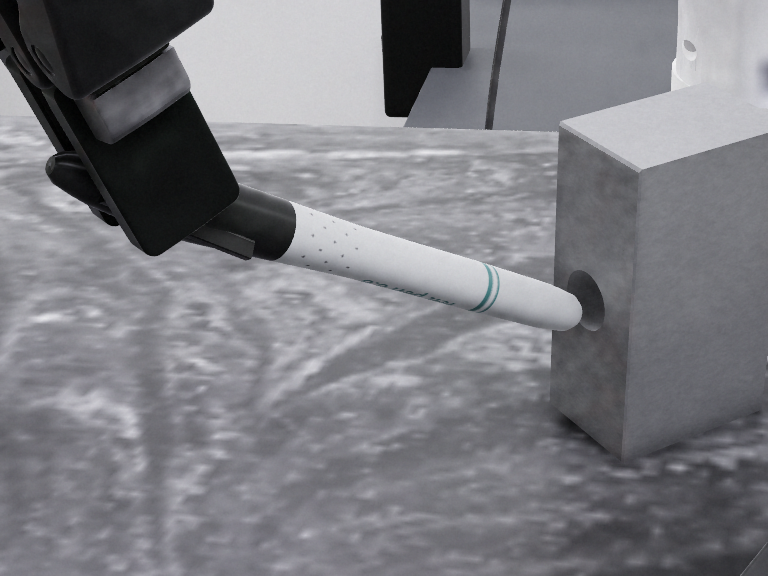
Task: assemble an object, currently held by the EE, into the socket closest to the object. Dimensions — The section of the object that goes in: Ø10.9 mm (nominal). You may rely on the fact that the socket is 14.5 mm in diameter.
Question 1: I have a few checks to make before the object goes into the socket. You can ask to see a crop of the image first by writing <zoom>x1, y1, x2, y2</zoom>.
<zoom>450, 250, 630, 430</zoom>
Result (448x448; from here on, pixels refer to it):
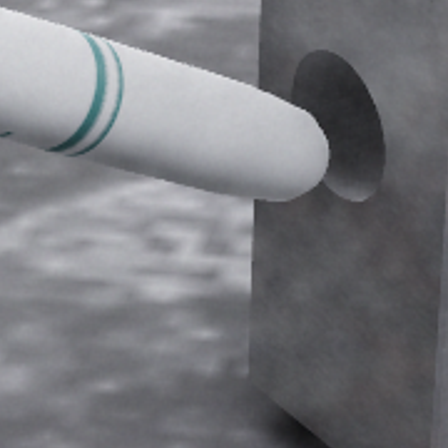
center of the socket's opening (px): (337, 125)
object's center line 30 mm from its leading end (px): (78, 94)
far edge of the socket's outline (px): (299, 138)
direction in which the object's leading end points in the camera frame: [0.75, 0.21, 0.63]
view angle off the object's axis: 44°
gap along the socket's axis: 3.3 mm
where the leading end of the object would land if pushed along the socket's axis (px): (337, 151)
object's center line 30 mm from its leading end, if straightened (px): (34, 252)
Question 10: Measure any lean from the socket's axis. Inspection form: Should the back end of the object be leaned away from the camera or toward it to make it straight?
The back end should be leaned 20° away from the camera.
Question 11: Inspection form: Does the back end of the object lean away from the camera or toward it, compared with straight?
The back end leans 20° toward the camera.
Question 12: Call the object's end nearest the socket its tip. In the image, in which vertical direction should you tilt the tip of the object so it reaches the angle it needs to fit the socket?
Up
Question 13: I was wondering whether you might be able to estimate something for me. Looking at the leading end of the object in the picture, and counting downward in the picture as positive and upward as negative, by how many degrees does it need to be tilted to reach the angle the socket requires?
-24°
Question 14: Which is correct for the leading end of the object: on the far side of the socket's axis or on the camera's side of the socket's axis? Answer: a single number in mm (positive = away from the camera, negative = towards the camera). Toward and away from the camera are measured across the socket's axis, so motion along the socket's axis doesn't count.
+1.6
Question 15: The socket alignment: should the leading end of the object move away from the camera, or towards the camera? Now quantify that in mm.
towards, 1.6 mm
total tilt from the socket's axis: 31°
